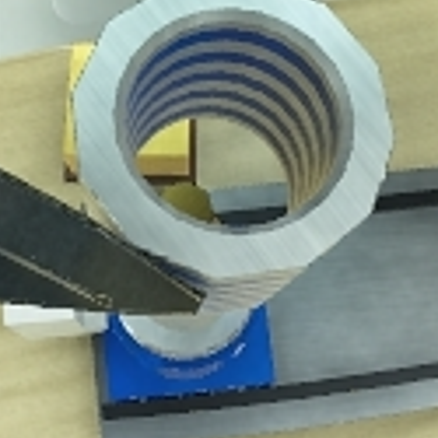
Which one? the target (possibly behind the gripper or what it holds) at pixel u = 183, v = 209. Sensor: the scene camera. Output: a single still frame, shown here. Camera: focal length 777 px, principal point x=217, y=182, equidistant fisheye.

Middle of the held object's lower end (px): x=207, y=196
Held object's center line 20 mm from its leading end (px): x=218, y=165
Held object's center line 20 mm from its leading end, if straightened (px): x=210, y=160
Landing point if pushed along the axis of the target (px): x=206, y=205
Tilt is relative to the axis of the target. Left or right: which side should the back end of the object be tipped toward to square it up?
Left
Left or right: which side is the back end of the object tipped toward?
Right
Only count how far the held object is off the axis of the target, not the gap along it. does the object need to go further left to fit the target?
yes
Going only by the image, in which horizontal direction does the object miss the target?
Rightward
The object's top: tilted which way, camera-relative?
Toward the camera.
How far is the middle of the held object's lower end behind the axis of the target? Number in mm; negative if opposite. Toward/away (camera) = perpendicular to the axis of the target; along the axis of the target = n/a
0.9
